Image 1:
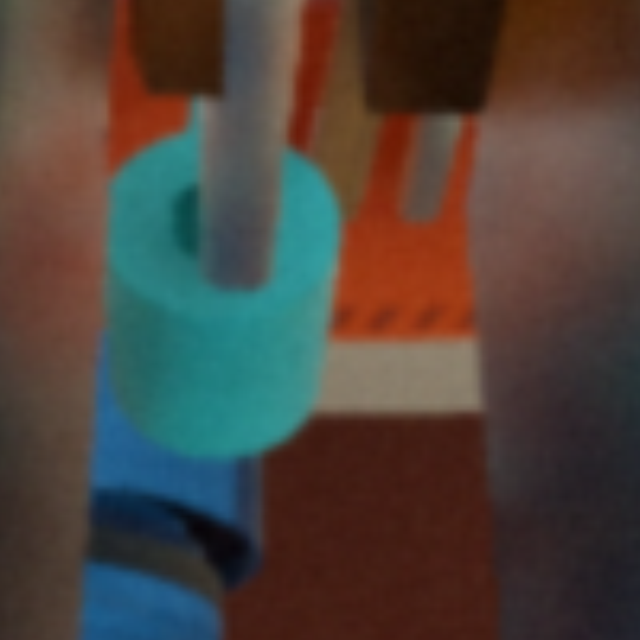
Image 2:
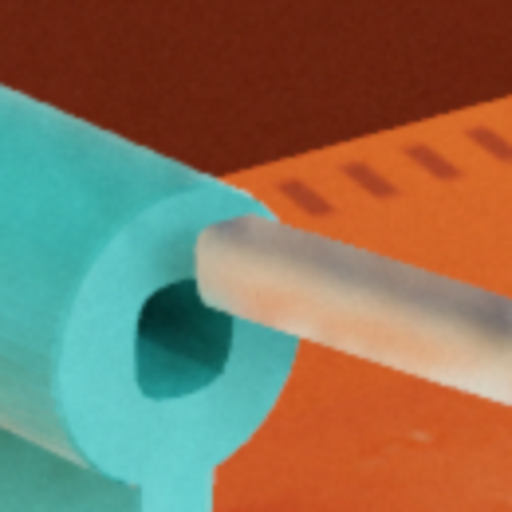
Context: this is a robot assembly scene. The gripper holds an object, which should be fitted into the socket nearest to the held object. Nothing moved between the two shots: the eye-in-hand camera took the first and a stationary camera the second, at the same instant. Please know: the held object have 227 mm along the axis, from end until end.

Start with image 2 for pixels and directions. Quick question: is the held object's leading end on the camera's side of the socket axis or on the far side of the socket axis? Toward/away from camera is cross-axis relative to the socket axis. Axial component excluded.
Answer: Camera's side

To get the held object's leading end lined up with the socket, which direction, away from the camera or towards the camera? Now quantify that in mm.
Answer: 5 mm away

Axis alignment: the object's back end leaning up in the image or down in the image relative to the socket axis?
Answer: Up

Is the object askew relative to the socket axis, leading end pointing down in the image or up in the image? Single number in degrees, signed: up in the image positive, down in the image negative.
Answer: -4
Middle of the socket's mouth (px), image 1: (219, 221)
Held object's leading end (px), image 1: (236, 263)
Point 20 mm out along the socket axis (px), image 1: (223, 82)
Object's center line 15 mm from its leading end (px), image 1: (242, 176)
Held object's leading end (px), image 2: (224, 258)
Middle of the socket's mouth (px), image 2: (183, 337)
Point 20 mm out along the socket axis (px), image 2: (405, 440)
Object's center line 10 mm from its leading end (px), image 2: (335, 294)
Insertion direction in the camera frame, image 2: [-0.68, -0.29, 0.67]
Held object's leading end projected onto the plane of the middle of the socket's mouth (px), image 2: (165, 231)
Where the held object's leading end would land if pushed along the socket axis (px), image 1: (234, 296)
